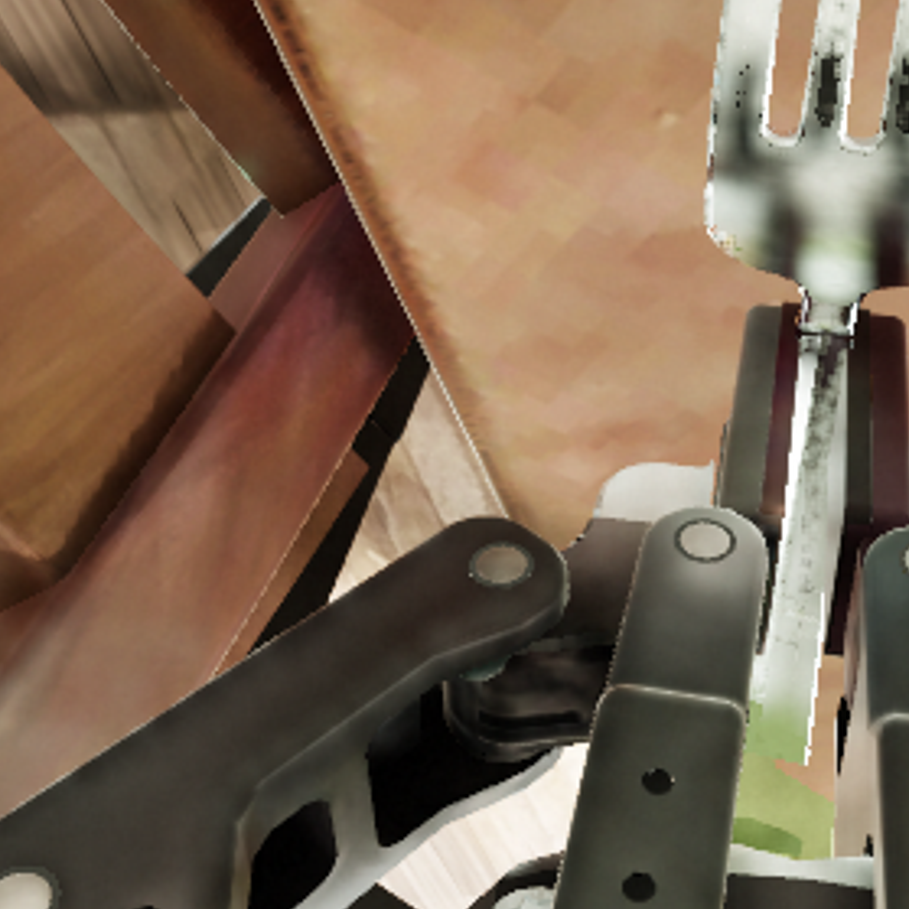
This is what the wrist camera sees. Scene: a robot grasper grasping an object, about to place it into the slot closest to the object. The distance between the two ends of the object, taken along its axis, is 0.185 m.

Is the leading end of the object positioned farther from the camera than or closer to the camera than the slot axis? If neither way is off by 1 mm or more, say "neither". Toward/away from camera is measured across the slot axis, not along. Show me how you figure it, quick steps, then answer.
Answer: Leading end at (755, 753), slot at (744, 832)
Gap along the axis ≈ 22.5 mm
Pushed straight in, it lands at (744, 832)
Its miss has a component of 0.2 px farther from the camera
Scale that way ≈ 4.53 px/mm
Offset = 0.2 / 4.53 = 0.0 mm
So: neither
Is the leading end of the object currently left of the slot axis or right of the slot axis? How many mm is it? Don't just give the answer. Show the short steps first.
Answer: Leading end at (755, 753), slot at (744, 832)
Gap along the axis ≈ 22.5 mm
Pushed straight in, it lands at (744, 832)
Its miss has a component of 0.7 px right
Scale that way ≈ 5.47 px/mm
Offset = 0.7 / 5.47 = 0.1 mm
So: 0.1 mm right
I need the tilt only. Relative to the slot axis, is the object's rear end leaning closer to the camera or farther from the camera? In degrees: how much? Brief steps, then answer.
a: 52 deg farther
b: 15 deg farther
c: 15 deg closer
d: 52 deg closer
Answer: Leading end at (755, 753)
50 mm back along its center line: (777, 609)
If it were straight, that would be at (783, 541)
The difference has a component of 60.0 px closer to the camera
At about 4.63 px/mm, that's 60.0 / 4.63 = 13.0 mm
Its rear end leans asin(13.0 / 50) = 15° that way, so its leading end points farther from the camera
So: c
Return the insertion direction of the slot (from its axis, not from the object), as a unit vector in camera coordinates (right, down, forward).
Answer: [-0.04, 0.79, 0.62]
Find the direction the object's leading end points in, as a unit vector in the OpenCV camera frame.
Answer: [-0.01, 0.60, 0.80]
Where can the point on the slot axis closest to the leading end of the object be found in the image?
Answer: (754, 753)
